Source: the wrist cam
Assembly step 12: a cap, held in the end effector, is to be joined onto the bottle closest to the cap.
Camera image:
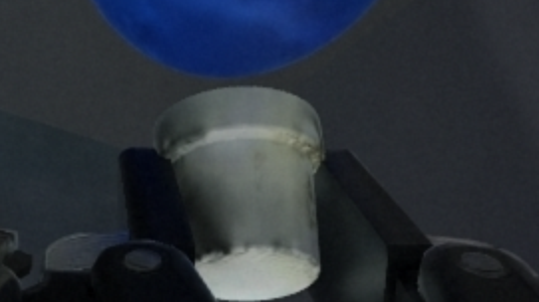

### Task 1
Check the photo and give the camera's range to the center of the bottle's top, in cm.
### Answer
17.5 cm

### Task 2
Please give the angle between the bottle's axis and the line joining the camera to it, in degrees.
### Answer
57°

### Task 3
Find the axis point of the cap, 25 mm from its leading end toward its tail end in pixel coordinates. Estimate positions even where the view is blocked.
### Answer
(250, 278)

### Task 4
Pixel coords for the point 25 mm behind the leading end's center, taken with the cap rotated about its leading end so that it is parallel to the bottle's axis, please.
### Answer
(229, 279)

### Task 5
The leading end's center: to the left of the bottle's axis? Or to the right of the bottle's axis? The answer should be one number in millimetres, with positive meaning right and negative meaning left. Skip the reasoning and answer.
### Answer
-0.2

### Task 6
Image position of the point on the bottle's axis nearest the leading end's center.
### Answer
(235, 128)

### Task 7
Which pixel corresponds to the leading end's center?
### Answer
(234, 129)

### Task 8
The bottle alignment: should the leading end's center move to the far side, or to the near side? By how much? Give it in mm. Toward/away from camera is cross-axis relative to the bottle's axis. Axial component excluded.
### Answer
near side, 0.3 mm

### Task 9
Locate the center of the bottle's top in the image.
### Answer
(238, 55)

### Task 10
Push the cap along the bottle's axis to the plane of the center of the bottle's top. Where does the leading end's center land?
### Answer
(237, 56)
